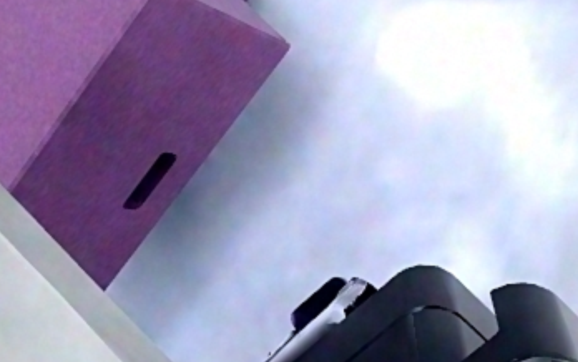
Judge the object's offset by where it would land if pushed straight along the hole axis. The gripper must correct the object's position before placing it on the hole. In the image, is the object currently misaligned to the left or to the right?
To the right

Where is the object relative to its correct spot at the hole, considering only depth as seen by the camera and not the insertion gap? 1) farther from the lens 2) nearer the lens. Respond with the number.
2

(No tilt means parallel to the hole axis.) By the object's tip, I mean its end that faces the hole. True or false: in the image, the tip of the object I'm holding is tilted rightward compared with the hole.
True

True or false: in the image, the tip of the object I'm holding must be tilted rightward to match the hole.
False
